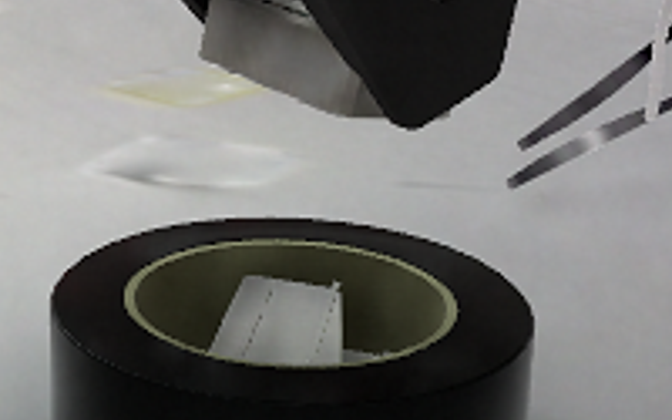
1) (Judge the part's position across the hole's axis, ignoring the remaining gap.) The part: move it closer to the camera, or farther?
Closer
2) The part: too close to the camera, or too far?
Too far
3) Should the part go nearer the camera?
Yes
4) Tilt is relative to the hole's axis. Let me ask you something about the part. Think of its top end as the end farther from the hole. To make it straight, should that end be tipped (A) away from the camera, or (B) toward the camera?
B
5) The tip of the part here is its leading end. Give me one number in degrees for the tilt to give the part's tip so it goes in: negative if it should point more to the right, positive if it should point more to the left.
-10°
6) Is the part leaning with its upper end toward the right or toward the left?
Its upper end is leaning toward the right.
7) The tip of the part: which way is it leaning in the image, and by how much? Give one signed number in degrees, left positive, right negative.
10°
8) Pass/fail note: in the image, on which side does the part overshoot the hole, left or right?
Right
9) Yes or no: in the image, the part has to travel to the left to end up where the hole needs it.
Yes
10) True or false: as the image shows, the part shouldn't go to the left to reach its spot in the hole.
False
